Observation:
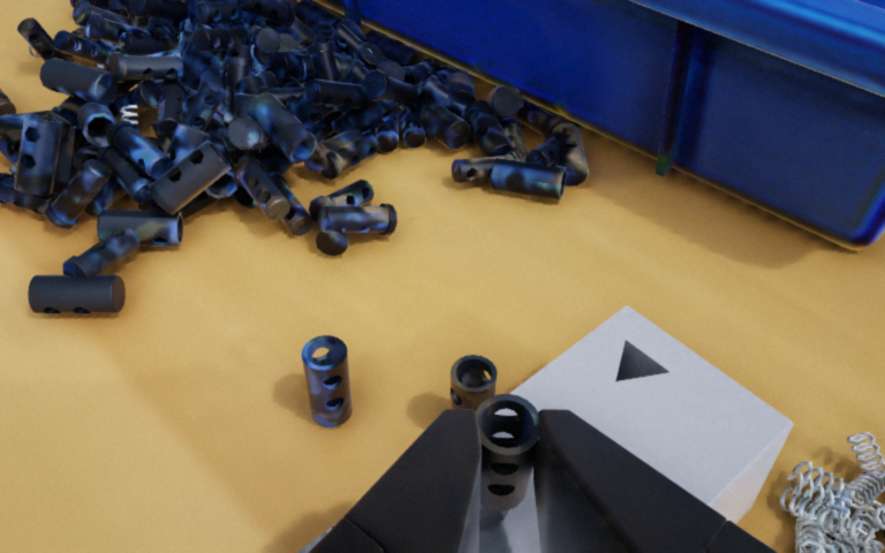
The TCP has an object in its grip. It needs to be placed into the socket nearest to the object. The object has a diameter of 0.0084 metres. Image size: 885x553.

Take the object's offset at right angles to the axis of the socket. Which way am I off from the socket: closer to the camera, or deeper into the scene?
Closer to the camera.
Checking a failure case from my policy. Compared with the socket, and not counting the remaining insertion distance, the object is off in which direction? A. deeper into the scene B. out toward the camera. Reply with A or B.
B
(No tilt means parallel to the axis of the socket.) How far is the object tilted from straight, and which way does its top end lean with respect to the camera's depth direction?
7 degrees, top end toward the camera
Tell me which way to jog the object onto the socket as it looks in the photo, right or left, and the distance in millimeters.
Left, 3 millimeters
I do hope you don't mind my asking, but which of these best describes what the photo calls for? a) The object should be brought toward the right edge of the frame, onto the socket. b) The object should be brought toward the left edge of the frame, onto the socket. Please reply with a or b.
b
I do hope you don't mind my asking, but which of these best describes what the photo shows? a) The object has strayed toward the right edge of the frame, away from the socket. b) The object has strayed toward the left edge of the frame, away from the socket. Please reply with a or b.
a
